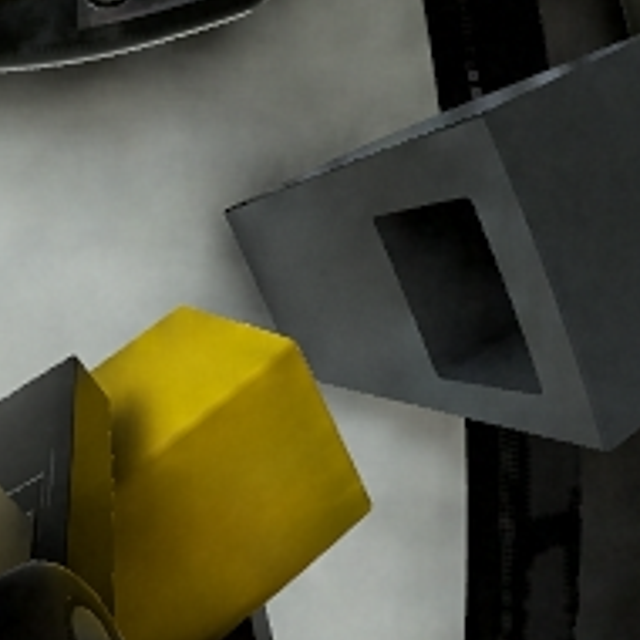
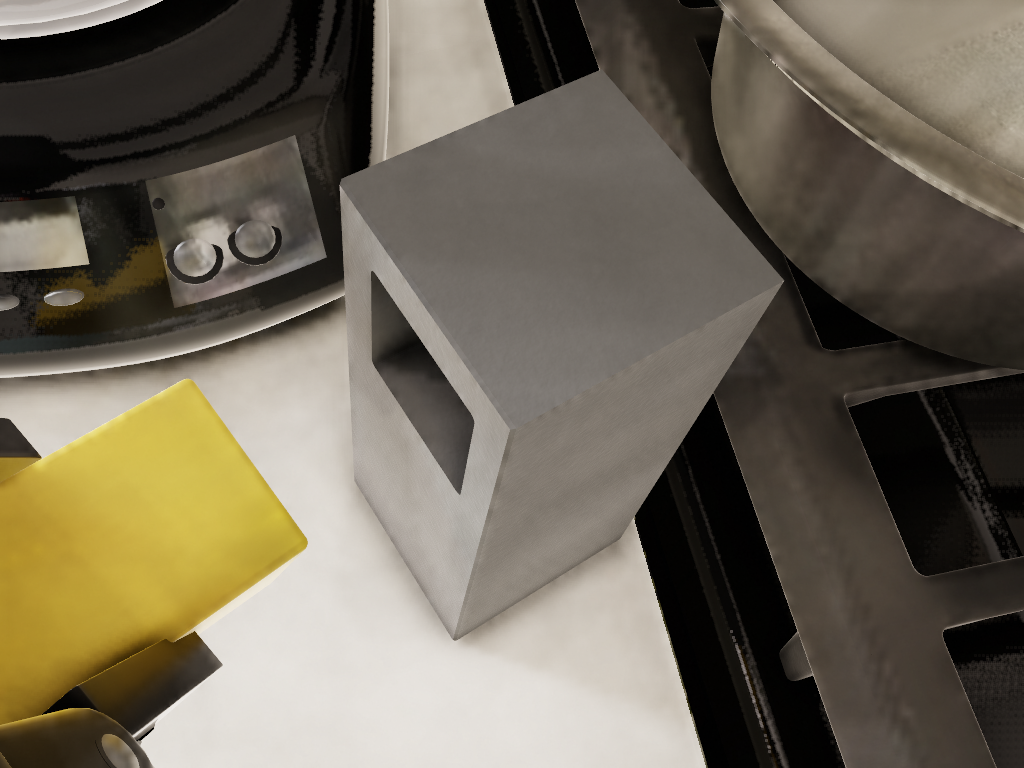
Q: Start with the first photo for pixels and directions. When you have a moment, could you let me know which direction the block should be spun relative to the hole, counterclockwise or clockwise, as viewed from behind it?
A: Counterclockwise
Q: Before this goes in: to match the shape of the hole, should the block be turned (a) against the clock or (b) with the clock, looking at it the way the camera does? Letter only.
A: a
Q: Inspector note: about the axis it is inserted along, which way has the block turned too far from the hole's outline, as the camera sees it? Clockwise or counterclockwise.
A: clockwise
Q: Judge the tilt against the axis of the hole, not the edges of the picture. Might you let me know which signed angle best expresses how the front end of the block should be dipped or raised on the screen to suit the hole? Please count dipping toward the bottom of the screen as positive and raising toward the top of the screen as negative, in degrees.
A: +11°
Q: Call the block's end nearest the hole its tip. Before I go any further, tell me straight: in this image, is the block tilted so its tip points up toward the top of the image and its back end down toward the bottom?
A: Yes
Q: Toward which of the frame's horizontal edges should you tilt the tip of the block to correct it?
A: Toward the bottom edge
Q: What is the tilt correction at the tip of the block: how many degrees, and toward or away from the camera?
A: 5° toward the camera
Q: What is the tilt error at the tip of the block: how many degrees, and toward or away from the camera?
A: 5° away from the camera
